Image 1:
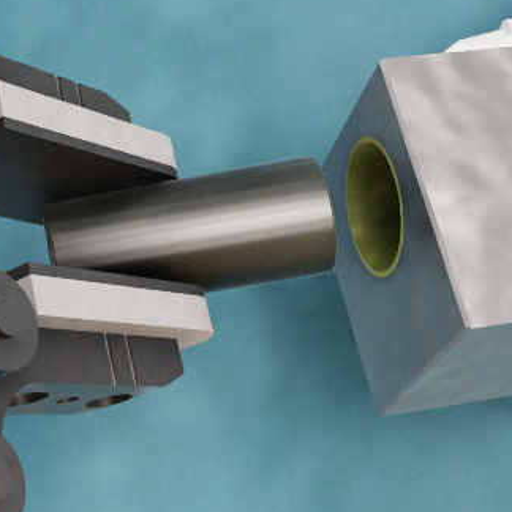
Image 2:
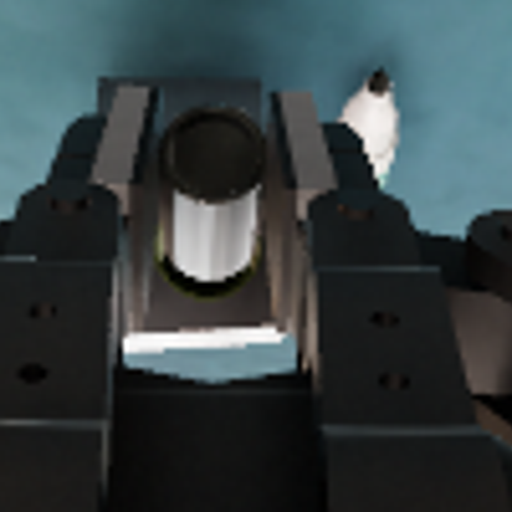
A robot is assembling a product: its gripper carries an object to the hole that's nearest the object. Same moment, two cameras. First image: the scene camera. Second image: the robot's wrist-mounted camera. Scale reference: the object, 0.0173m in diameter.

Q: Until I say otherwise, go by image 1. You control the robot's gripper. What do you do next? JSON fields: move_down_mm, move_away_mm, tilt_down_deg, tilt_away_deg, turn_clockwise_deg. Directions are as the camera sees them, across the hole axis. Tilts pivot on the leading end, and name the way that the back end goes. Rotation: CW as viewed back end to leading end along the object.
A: {"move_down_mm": -0.1, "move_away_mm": -0.9, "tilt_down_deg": -3, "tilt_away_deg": -7, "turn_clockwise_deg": 0}
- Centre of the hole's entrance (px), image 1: (372, 207)
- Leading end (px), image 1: (320, 214)
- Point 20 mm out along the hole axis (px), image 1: (241, 223)
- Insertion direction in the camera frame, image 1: [0.97, -0.12, 0.22]
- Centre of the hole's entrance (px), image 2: (207, 246)
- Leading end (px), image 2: (209, 234)
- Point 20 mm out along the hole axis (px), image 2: (209, 226)
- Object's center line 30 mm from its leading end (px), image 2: (212, 175)
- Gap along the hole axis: 7.8 mm
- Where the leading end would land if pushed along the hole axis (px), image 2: (209, 242)
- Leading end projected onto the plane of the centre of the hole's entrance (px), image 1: (370, 208)

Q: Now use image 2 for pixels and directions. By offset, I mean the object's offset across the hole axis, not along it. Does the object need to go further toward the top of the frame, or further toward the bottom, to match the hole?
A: Further toward the bottom

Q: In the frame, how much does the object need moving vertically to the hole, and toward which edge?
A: 0.9 mm, toward the bottom edge
